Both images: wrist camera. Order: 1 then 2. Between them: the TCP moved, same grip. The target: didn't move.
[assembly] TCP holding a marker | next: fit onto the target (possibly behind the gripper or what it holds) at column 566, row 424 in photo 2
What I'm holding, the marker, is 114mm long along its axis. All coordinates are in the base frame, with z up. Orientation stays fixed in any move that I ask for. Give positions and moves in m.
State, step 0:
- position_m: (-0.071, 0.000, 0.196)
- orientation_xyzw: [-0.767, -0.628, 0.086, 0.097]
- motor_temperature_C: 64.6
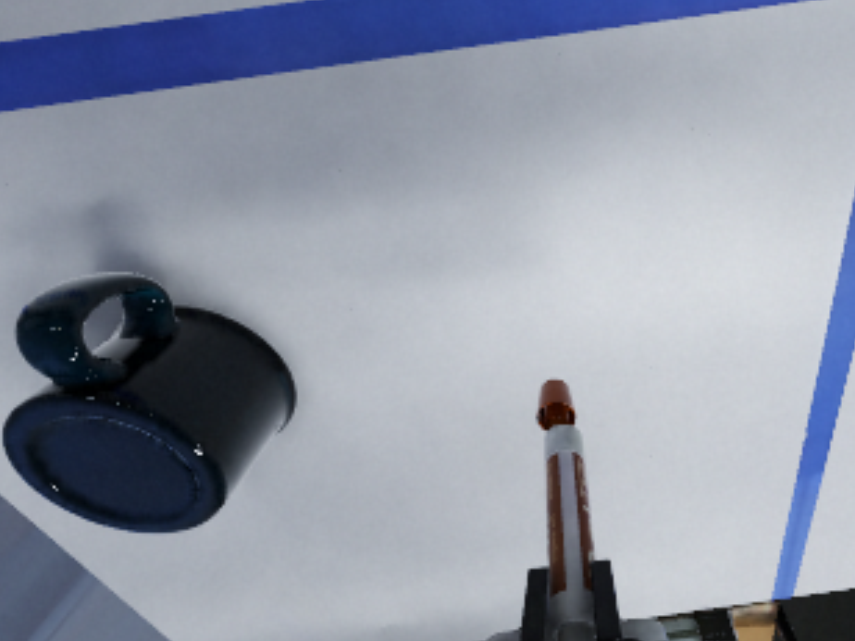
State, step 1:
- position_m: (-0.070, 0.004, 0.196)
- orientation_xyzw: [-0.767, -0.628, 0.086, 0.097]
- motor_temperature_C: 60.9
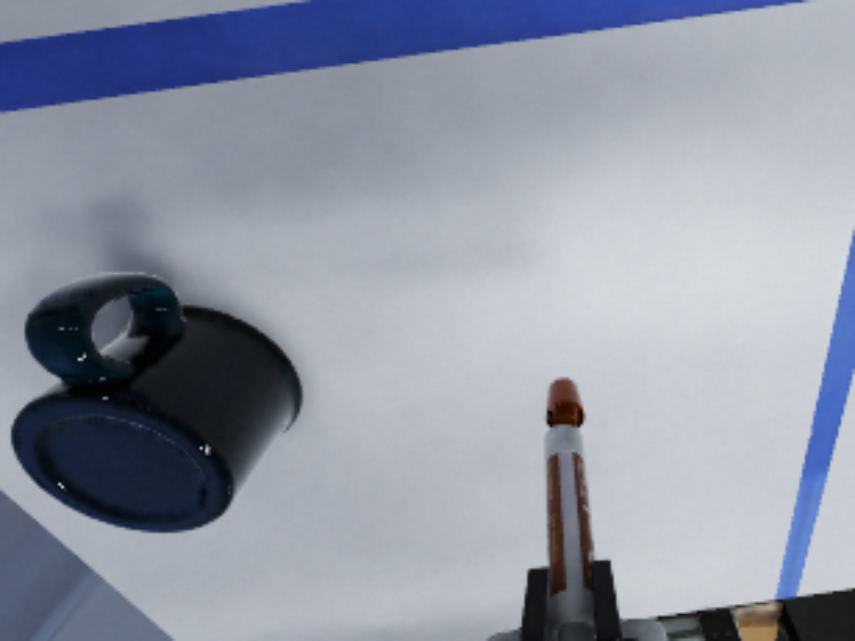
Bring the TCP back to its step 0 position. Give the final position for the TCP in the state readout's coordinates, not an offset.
(-0.071, 0.000, 0.196)
